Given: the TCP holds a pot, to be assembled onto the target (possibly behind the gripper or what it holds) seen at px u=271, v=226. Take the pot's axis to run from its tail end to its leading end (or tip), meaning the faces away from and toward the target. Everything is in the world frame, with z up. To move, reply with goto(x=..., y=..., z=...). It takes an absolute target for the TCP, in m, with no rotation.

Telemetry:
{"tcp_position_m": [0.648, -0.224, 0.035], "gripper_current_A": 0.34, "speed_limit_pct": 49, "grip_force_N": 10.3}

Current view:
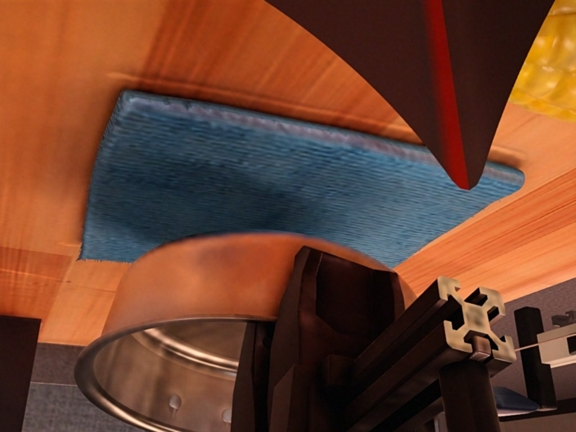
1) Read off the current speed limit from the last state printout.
49%
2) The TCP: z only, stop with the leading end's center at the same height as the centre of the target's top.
goto(x=0.648, y=-0.224, z=0.008)
